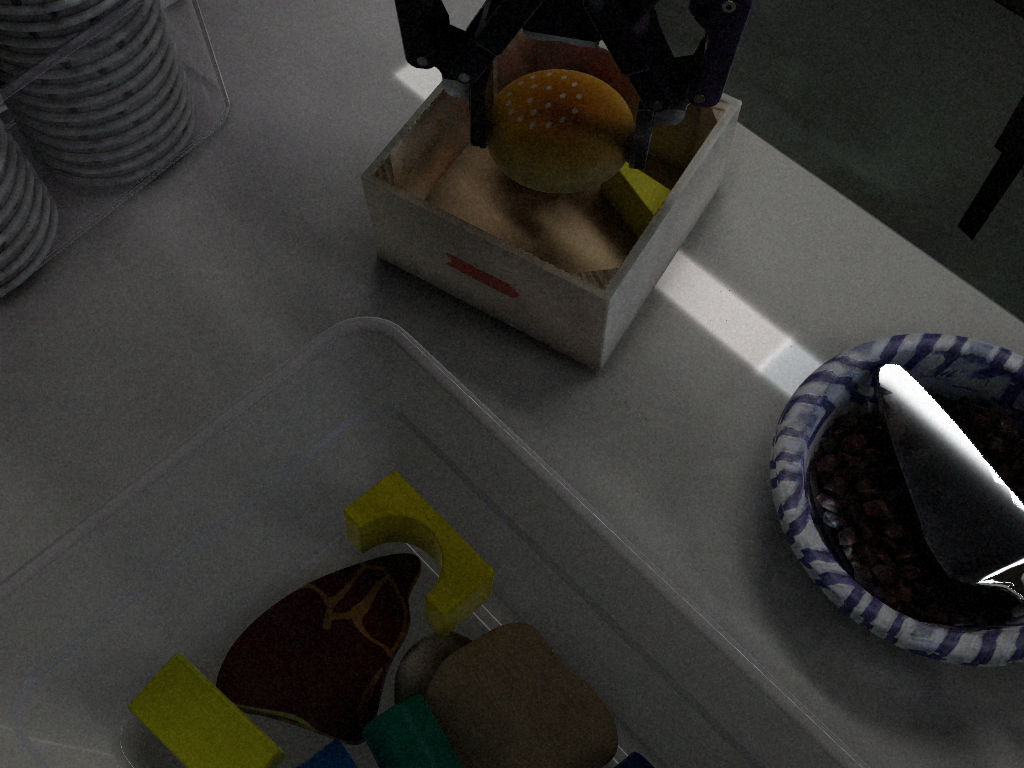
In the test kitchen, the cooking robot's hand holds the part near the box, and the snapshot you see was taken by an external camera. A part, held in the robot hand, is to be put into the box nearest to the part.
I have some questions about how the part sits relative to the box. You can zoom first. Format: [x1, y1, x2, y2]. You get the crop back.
[240, 0, 870, 630]
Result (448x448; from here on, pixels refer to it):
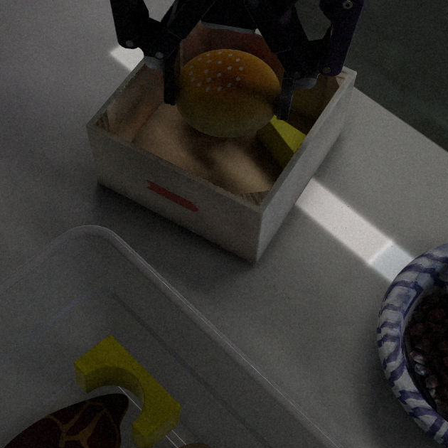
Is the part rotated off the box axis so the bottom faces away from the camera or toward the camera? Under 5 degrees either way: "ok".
ok
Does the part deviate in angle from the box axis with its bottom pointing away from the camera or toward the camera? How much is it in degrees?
Toward, 1 degree
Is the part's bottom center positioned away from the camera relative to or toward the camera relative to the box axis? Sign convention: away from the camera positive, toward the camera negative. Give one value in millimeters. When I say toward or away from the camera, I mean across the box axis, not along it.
-4.6
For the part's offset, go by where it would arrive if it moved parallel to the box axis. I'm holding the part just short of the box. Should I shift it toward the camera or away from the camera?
I should shift it away from the camera.
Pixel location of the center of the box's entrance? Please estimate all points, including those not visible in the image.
[223, 98]
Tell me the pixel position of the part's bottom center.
[227, 97]
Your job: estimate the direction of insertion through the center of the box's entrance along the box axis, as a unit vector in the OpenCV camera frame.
[0.01, 0.47, 0.88]
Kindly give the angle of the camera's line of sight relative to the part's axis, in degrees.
42 degrees
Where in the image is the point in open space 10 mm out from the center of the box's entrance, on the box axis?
[223, 88]
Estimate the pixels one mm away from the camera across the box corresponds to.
1.2
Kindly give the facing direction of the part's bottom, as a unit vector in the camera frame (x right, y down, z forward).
[0.00, 0.49, 0.87]
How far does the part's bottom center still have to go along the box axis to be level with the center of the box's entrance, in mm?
6.1 mm
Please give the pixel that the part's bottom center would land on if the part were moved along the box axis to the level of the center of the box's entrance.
[226, 103]
